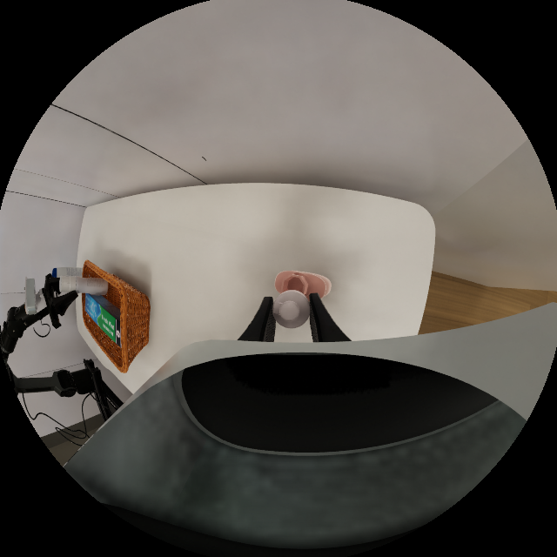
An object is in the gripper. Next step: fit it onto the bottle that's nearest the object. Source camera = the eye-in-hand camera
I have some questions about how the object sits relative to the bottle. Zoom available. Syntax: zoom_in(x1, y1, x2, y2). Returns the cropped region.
zoom_in(250, 250, 350, 350)
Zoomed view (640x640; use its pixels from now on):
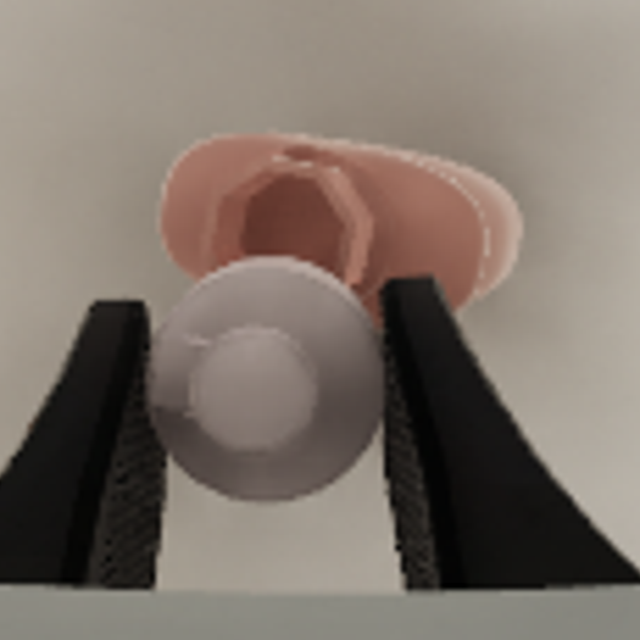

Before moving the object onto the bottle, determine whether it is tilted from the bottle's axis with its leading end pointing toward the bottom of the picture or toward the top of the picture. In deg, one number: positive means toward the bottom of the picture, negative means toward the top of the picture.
-1.8

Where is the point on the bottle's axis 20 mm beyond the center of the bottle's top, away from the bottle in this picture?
(233, 244)

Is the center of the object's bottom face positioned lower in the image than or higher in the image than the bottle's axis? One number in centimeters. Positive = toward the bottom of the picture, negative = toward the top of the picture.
1.43

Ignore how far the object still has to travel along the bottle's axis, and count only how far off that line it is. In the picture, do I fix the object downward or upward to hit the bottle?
Fix it upward in the picture.

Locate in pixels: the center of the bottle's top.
(277, 236)

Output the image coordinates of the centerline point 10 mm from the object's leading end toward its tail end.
(266, 381)

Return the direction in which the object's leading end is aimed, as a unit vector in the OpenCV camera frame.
[0.12, -0.03, 0.99]

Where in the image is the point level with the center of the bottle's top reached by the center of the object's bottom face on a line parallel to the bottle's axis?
(294, 352)

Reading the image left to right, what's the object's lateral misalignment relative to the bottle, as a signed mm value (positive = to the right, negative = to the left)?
+2.2 mm

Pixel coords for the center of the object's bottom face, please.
(271, 365)

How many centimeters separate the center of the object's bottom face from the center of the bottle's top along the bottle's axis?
Hard to tell when looking along the axis: about 0.00 to 1.50 cm. A look from the side would settle it.

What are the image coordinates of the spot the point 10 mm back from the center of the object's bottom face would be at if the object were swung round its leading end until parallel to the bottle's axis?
(248, 378)

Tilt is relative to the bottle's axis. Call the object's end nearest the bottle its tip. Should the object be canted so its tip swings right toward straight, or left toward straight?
Right

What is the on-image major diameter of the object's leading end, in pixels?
220 px

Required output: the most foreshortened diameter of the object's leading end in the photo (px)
215 px

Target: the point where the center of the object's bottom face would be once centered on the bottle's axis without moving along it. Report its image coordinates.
(253, 240)

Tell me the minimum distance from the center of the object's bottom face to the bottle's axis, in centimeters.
1.45 cm
